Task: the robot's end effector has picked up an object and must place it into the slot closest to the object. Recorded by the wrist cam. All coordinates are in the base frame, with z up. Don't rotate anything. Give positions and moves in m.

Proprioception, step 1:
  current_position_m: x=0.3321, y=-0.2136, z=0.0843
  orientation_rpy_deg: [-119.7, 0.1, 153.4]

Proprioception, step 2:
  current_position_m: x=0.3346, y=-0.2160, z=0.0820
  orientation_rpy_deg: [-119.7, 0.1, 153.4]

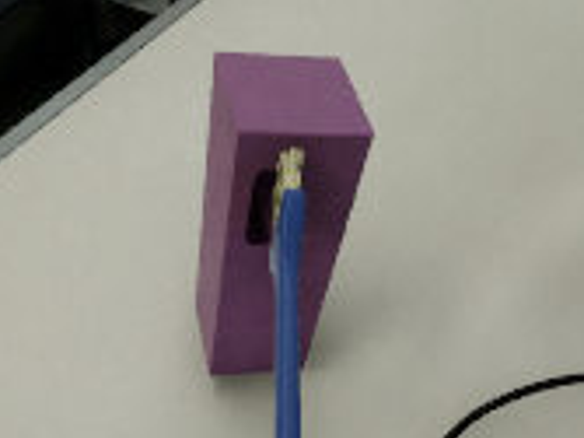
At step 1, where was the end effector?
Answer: x=0.3321, y=-0.2136, z=0.0843
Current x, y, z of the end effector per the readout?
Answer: x=0.3346, y=-0.2160, z=0.0820
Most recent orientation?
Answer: [-119.7, 0.1, 153.4]
